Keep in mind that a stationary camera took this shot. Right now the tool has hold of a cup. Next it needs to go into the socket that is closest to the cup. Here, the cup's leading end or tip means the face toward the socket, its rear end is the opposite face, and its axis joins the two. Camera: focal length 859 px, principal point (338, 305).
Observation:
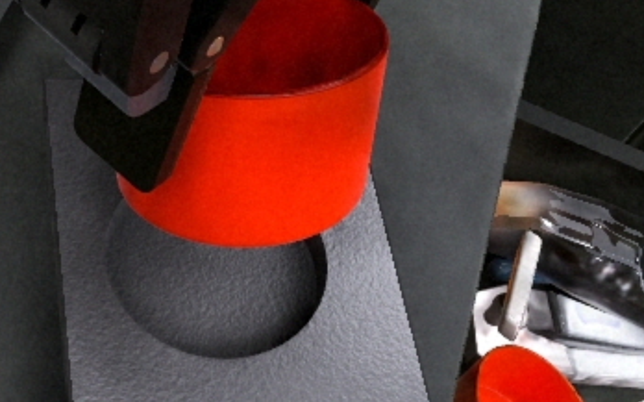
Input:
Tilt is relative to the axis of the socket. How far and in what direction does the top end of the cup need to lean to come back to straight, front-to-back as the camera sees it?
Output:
21° toward the camera
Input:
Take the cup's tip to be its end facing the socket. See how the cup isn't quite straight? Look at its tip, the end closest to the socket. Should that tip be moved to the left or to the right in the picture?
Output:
Left
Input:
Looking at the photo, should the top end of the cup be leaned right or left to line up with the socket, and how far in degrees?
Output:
Right, 15°
